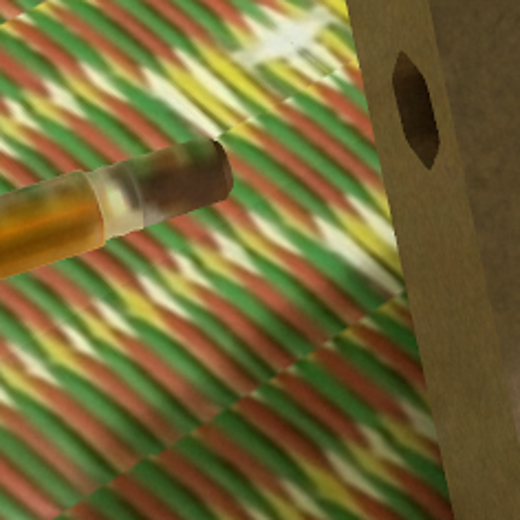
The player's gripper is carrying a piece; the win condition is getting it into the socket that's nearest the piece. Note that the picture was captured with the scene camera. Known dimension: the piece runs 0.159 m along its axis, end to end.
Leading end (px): [224, 164]
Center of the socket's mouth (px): [415, 110]
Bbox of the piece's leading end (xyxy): [211, 132, 237, 197]
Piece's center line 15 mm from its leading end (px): [83, 210]
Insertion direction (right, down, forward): [0.92, -0.24, 0.31]
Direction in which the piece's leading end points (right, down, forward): [0.90, -0.29, 0.33]
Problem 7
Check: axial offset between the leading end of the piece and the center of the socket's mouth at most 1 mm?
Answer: No
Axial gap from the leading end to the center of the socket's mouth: 2.3 cm
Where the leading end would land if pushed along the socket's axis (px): [437, 109]
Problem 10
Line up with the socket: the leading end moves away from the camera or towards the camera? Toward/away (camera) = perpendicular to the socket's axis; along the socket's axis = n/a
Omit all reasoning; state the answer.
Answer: Away
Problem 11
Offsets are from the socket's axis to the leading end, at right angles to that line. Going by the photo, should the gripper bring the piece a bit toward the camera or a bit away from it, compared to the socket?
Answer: A bit away from the camera, 8 mm.
